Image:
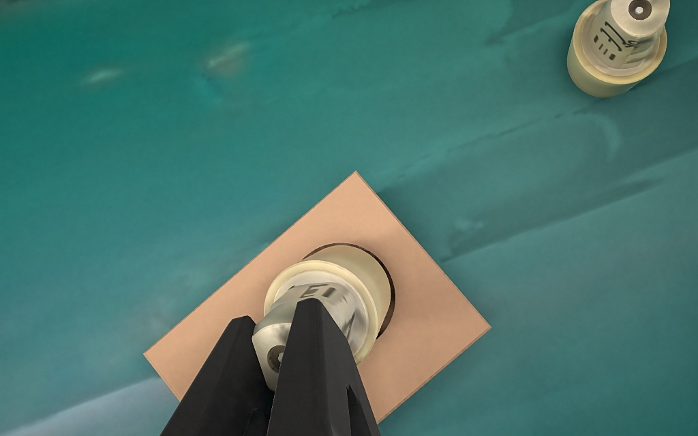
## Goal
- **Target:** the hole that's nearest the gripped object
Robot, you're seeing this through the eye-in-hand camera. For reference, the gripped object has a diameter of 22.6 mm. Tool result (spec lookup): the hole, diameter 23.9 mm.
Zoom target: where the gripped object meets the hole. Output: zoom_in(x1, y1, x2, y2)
zoom_in(180, 150, 430, 400)
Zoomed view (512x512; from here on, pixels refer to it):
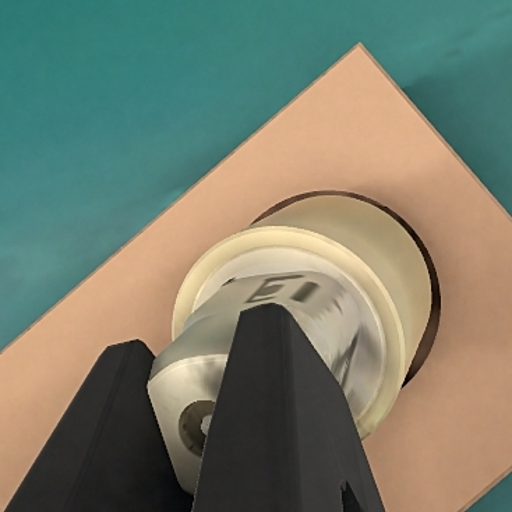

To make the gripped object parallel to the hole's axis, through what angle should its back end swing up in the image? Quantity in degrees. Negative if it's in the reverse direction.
+16

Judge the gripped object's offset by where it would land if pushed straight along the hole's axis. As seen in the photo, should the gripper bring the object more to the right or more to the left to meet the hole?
It should bring it more to the left.

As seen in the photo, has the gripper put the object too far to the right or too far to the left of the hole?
It has put it too far to the right.

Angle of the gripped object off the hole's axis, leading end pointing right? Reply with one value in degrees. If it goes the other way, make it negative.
+7

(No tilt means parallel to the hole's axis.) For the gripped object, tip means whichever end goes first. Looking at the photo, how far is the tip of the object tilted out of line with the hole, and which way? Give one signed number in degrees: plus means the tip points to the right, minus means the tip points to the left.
7°

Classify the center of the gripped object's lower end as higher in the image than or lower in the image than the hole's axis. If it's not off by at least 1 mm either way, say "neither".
Higher
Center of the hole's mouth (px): (329, 301)
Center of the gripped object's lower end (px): (338, 287)
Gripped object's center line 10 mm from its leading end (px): (312, 315)
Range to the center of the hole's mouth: 17.3 cm
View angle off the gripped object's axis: 22 deg
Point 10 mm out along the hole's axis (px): (316, 301)

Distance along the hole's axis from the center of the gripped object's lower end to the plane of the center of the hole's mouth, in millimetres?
Can't tell exactly when looking along the axis: about 2 to 21 mm. A side view would settle it.
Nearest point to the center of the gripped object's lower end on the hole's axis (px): (323, 301)
